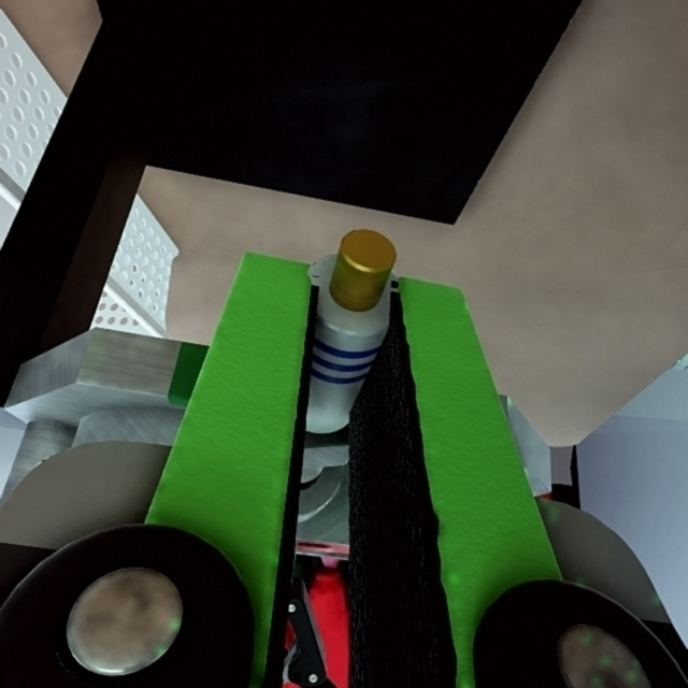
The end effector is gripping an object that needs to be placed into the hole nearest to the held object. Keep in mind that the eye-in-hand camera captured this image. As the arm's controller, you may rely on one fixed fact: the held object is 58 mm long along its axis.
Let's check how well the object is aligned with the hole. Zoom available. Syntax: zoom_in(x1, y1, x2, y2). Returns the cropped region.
zoom_in(220, 340, 400, 520)
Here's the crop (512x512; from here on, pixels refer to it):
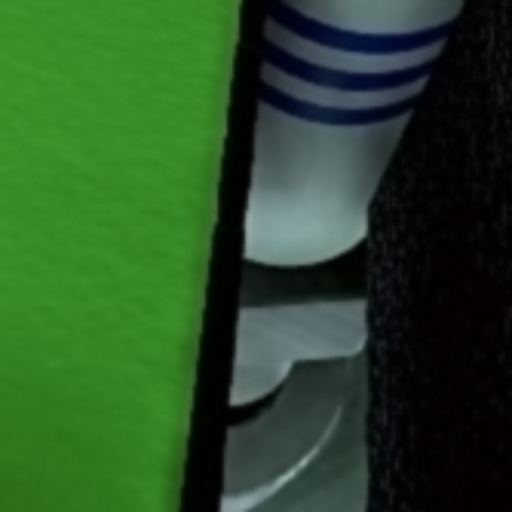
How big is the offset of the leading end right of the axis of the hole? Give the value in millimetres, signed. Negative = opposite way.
+0.5
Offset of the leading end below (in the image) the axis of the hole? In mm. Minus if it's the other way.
-0.2
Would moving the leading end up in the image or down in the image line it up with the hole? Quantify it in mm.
0.2 mm down
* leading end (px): [223, 335]
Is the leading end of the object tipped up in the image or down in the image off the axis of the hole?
down
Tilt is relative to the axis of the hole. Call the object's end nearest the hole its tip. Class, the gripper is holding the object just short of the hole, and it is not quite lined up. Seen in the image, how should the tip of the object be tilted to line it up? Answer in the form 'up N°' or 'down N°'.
up 10°
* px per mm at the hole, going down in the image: 14.3
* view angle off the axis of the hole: 12°
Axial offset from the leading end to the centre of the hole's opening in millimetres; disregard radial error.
Can't tell exactly when looking along the axis: probably 0 to 12 mm. A look from the side would help.
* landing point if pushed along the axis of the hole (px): [217, 352]
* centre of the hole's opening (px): [210, 354]
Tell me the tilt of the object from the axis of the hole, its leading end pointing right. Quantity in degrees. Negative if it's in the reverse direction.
-3
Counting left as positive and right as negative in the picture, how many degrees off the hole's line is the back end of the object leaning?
-3°
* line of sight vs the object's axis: 23°
